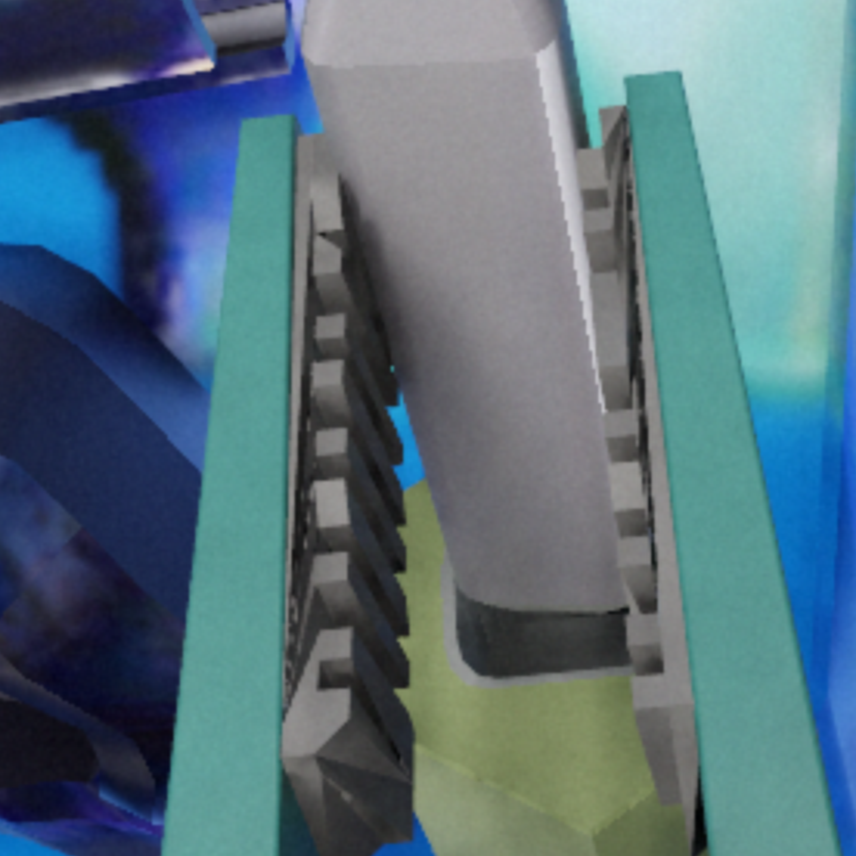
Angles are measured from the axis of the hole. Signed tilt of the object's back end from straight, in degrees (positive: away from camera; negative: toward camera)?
+5°

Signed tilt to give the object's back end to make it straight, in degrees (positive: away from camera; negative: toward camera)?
-5°

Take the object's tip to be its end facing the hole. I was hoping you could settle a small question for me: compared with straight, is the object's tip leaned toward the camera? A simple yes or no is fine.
Yes

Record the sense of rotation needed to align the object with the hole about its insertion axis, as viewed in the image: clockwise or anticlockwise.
anticlockwise

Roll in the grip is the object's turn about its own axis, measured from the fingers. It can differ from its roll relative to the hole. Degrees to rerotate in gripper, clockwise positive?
-6°

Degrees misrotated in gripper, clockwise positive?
+6°
